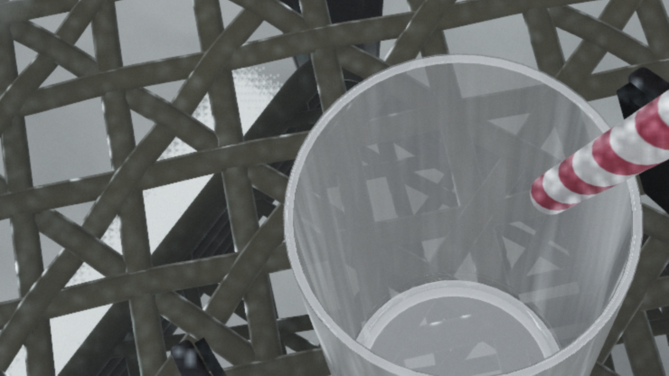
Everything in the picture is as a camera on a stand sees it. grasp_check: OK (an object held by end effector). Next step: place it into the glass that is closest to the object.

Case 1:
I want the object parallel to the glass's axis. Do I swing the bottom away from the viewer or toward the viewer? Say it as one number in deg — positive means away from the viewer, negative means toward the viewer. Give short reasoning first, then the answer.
Bottom at [550, 194]
50 mm back along its center line: [620, 153]
If it were straight, that would be at [575, 57]
The difference has a component of 85.1 px toward the viewer
At about 7.11 px/mm, that's 85.1 / 7.11 = 12.0 mm
Its top leans asin(12.0 / 50) = 14° that way, so its bottom points away from the viewer
So: -14
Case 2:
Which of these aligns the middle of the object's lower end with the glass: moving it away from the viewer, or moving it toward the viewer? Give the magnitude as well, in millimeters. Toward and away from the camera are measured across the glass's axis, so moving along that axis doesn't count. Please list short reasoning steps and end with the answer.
Bottom at [550, 194], glass at [459, 211]
Gap along the axis ≈ 3.0 mm
Pushed straight in, it lands at [549, 200]
Its miss has a component of 20.8 px away from the viewer
Scale that way ≈ 5.79 px/mm
Offset = 20.8 / 5.79 = 3.6 mm
So: Toward, 3.6 mm
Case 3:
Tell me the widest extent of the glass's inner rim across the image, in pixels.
338 px
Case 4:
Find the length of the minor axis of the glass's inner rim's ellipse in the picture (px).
311 px
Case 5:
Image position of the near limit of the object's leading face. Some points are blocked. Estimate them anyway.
[548, 214]
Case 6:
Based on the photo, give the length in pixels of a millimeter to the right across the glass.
6.2
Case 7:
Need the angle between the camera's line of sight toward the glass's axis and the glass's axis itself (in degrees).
20 degrees
